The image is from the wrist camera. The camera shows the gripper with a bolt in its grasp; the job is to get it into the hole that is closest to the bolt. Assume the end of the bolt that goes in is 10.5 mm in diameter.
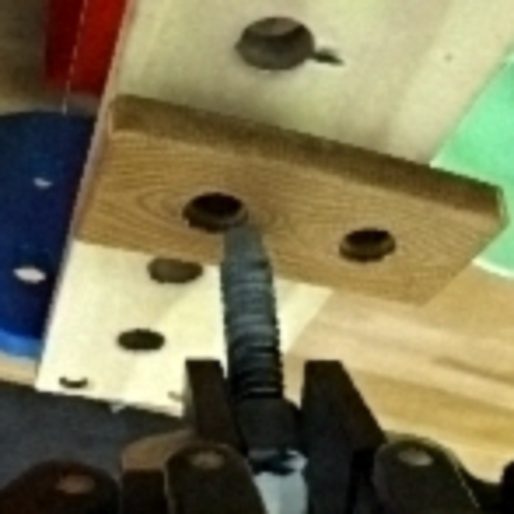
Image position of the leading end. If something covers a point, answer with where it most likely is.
[242, 235]
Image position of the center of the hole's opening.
[214, 213]
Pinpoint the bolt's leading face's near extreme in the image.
[242, 223]
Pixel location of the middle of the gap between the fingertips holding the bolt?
[259, 408]
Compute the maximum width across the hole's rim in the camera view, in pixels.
63 px
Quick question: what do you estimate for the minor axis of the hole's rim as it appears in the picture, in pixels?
37 px
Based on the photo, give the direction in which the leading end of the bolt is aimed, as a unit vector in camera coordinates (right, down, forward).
[0.02, -0.90, 0.44]
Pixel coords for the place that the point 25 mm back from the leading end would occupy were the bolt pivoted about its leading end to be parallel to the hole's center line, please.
[245, 339]
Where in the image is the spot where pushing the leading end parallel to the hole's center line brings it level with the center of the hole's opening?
[242, 227]
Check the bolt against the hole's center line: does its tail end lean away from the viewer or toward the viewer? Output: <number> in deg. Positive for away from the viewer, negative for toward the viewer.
-1
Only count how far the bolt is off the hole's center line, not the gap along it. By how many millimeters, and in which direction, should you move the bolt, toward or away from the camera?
5.4 mm toward the camera
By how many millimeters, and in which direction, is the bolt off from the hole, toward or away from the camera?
5.4 mm away from the camera
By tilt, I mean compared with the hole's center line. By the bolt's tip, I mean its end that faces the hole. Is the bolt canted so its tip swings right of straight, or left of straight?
Left
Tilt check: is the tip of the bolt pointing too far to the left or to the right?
left
